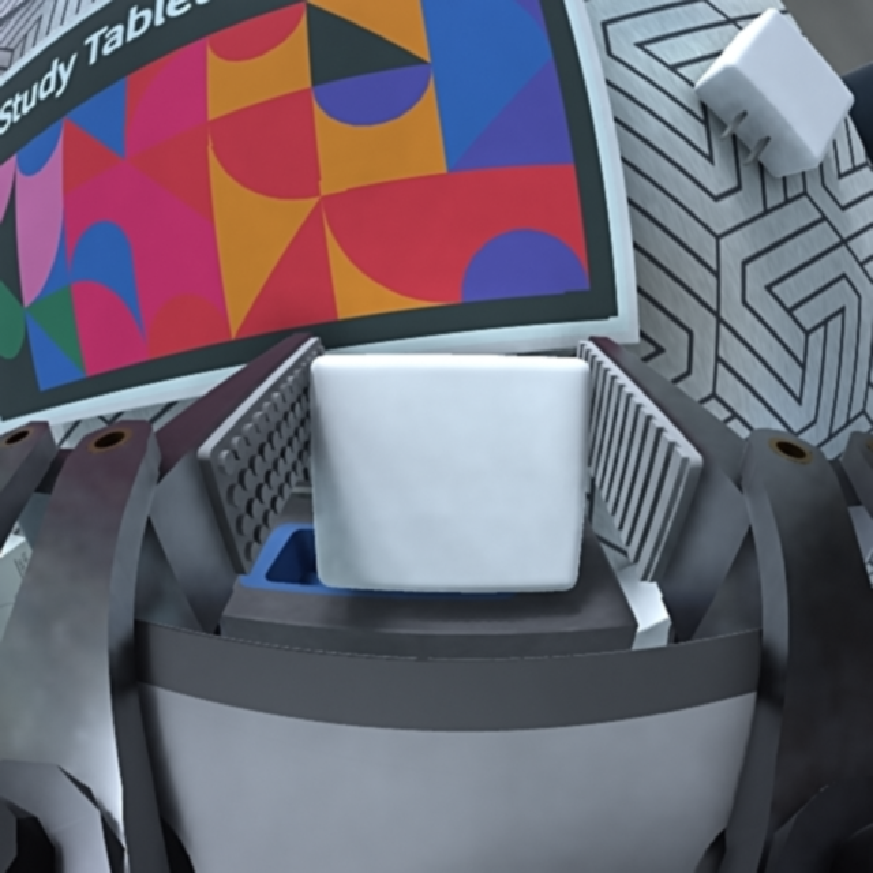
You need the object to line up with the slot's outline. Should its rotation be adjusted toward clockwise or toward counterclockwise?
It should be adjusted toward clockwise.

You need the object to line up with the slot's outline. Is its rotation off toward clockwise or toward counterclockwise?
It's off toward counterclockwise.

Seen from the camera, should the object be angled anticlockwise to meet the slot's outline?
No

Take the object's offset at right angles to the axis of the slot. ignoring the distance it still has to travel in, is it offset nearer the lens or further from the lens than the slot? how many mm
nearer the lens, 17.6 mm

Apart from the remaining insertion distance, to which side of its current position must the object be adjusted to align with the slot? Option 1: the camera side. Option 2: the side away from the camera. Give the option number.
2

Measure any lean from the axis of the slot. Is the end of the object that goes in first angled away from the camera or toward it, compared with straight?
toward

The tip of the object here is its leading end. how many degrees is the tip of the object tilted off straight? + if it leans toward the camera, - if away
+11°

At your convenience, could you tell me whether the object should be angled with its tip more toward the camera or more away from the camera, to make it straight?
Away

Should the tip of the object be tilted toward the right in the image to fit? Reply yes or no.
yes

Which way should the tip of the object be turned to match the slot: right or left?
Right

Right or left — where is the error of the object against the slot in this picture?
Right

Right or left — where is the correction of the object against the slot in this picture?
Left
